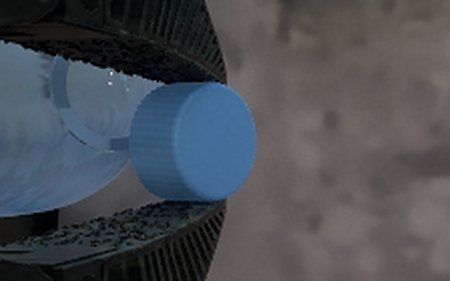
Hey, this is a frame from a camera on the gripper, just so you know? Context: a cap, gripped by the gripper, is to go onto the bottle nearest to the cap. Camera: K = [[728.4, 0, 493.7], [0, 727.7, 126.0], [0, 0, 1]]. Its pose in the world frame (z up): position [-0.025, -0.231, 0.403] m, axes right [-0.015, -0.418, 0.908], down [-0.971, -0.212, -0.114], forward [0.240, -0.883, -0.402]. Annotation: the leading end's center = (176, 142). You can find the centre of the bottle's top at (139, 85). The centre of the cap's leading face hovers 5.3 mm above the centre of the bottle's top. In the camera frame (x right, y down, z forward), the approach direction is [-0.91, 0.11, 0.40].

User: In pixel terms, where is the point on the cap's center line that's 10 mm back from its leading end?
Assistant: (207, 141)
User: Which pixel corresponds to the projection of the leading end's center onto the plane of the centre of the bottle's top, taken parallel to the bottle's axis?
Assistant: (161, 144)
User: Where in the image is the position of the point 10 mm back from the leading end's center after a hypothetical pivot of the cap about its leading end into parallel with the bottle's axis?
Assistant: (204, 137)
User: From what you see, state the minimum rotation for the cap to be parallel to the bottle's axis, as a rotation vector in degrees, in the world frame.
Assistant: [-5, 5, 0]
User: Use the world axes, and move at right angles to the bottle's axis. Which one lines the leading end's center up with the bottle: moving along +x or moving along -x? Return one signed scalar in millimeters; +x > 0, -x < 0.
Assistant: 13.8
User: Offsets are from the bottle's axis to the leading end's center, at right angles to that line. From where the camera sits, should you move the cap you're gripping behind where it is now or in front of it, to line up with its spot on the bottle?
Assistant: In front
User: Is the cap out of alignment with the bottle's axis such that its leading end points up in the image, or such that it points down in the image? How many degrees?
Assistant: 6 degrees up
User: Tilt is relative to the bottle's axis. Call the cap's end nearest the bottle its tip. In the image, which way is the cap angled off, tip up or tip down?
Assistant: Tip up
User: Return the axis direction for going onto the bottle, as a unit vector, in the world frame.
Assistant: [0.00, 0.00, -1.00]
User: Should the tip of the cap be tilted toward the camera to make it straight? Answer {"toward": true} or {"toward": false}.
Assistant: {"toward": false}
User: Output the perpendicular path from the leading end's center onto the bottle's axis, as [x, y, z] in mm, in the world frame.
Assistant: [13.8, 8.5, 0.0]
